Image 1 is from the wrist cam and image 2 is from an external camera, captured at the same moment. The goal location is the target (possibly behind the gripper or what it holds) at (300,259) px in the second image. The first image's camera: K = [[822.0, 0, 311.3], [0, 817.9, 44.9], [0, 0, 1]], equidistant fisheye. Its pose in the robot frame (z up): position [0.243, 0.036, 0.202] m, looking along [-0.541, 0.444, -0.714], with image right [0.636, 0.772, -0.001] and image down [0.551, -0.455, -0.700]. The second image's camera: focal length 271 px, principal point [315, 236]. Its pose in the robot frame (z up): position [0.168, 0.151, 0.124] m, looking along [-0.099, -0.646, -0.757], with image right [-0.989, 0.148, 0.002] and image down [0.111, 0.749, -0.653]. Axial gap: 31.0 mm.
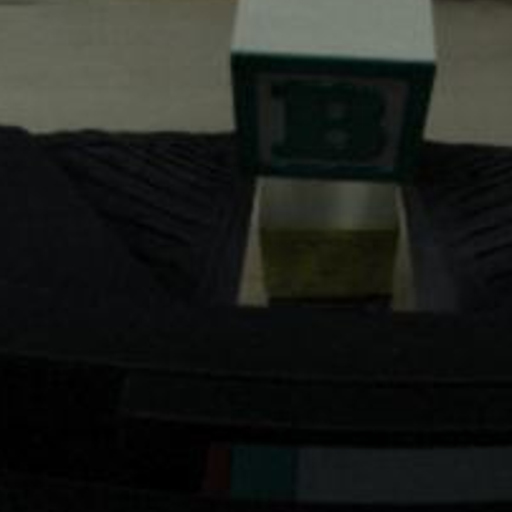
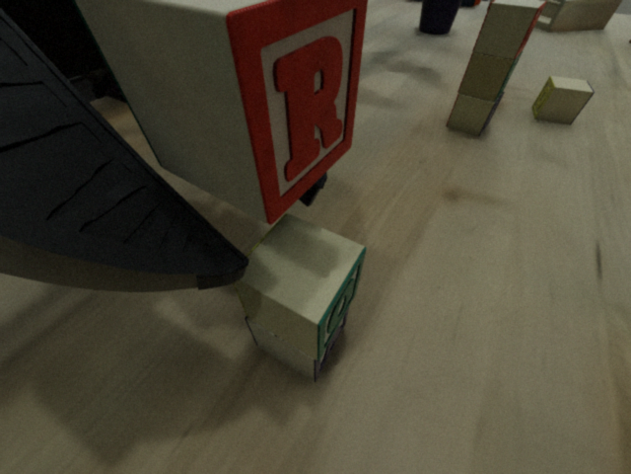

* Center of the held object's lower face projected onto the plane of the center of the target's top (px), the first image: [326, 207]

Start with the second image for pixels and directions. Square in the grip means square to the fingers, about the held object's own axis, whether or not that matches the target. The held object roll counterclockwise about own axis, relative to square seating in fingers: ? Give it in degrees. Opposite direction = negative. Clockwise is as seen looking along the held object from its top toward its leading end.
-1
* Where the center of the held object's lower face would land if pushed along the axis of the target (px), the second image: [275, 245]

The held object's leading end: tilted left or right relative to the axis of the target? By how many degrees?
Right, 1°
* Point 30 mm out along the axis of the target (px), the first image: [330, 76]

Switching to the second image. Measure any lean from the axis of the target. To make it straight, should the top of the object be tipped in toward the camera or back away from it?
It should be tipped 2 degrees back away from the camera.

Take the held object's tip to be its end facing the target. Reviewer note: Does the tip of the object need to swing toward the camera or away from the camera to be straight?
The tip needs to swing 2° toward the camera.
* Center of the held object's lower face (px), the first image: [328, 112]
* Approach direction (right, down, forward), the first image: [0.00, 0.70, 0.71]

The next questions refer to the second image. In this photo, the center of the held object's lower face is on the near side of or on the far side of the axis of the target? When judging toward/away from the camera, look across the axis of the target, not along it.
Far side

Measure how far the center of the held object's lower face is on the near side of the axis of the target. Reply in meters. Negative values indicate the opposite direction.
-0.0065

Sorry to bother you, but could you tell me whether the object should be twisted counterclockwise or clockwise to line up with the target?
Counterclockwise

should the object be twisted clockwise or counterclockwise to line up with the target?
counterclockwise
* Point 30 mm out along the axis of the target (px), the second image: [294, 175]
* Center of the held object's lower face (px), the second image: [260, 157]
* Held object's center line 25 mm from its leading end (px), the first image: [335, 8]

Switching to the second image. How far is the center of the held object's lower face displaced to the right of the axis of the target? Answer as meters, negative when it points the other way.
-0.0069

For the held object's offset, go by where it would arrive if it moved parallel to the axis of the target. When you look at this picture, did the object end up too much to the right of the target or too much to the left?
left
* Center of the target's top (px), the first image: [328, 170]
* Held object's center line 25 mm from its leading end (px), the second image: [233, 14]

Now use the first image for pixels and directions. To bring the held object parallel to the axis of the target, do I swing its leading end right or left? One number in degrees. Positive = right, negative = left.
1
